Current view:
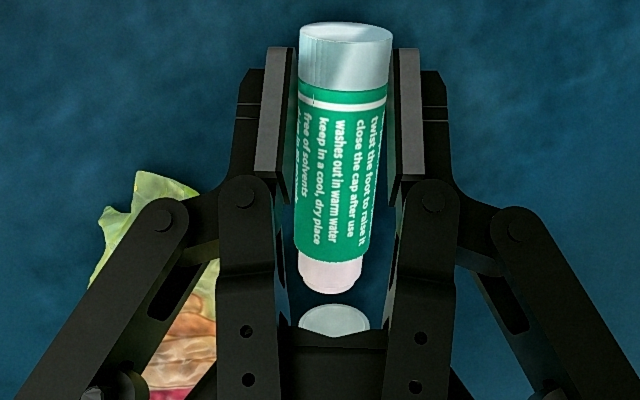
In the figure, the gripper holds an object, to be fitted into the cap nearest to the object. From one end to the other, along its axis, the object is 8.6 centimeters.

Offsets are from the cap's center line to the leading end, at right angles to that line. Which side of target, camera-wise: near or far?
Far.
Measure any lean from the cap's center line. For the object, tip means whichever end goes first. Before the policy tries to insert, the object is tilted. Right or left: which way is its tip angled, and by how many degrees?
Left, 4 degrees
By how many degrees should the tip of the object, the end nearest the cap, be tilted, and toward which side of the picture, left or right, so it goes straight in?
4° to the right
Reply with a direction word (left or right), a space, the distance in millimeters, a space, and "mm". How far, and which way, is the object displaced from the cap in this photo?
left 1.4 mm
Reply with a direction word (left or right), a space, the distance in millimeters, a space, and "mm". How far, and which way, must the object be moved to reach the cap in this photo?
right 1.4 mm
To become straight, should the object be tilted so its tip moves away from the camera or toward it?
It should be tilted so its tip moves toward the camera.
